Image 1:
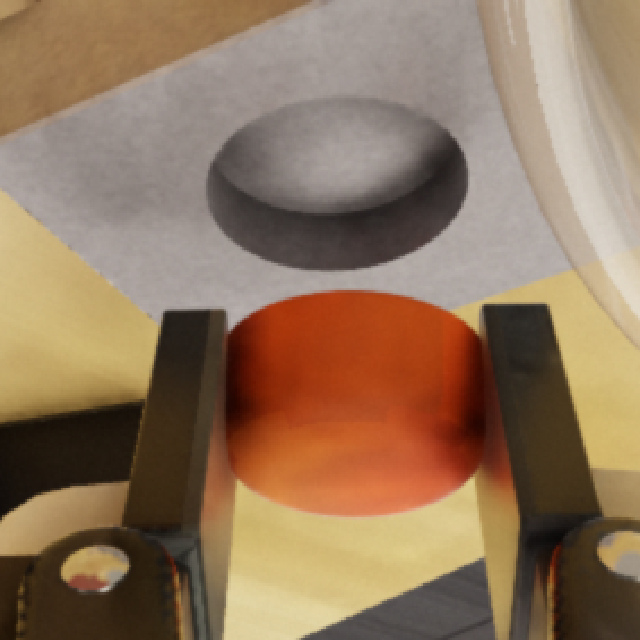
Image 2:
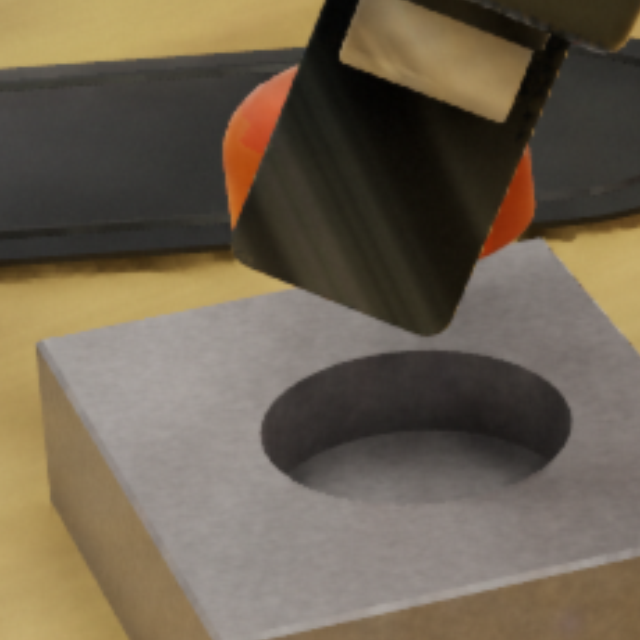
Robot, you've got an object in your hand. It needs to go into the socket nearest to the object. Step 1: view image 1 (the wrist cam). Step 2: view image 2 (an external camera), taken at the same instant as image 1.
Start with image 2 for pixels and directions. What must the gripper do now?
Tilt the object's tail end 3.4° to the right and 5.6° nearer to the camera, pivoting on its leading end. Shift the object 0.20 cm to the right. Then guide it straight in.
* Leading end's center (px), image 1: (354, 357)
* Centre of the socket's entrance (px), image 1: (338, 191)
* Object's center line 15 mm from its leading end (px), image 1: (352, 482)
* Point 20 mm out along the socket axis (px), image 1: (350, 330)
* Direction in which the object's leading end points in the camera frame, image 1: [0.00, -0.89, 0.45]
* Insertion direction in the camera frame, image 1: [-0.09, -0.86, 0.51]
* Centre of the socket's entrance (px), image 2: (415, 425)
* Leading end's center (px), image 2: (384, 228)
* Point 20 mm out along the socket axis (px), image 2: (406, 248)
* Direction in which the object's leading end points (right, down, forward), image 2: [0.12, 0.92, 0.38]
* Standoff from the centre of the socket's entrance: 2.23 cm
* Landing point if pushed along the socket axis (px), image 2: (395, 426)
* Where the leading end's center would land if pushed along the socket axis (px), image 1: (340, 202)

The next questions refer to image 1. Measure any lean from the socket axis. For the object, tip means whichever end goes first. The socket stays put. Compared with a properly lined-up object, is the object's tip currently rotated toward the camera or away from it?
The tip is rotated 4.0° toward the camera.

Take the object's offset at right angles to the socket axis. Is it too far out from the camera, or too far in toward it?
Too far out from the camera, 2.0 mm.
